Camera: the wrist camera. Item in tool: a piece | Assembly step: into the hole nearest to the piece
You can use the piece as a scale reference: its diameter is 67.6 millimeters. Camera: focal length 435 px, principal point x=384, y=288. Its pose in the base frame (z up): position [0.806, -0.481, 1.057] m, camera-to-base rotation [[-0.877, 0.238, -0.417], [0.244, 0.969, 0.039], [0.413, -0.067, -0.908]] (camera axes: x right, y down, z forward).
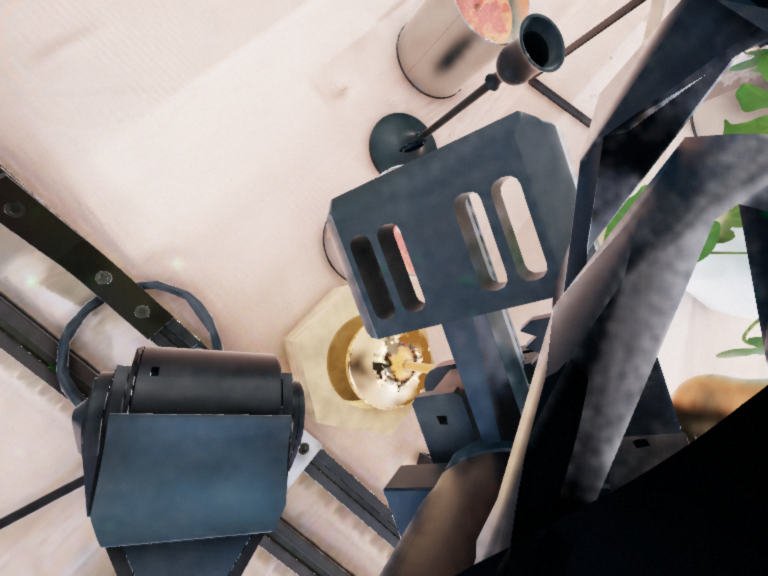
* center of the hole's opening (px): x=372, y=360
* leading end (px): x=388, y=362
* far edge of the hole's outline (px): x=412, y=368
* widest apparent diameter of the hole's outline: 96 px
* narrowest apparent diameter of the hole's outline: 86 px
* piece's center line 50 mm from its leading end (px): x=421, y=367
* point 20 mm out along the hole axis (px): x=383, y=362
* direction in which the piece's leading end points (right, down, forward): [-0.41, 0.08, 0.91]
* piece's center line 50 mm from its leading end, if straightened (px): x=422, y=369
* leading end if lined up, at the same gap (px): x=372, y=360
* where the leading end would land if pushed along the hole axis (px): x=388, y=362

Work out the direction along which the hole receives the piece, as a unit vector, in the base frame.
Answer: [0.00, 0.00, -1.00]

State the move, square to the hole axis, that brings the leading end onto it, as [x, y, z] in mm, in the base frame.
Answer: [12.0, -5.2, 0.0]

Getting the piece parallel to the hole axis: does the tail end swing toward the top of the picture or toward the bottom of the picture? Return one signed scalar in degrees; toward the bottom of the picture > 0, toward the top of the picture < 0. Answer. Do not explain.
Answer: 0.9

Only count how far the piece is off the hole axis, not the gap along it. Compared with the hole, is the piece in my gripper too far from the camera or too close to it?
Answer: It's too far from the camera.

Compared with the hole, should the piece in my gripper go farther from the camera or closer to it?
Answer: It should go closer to the camera.
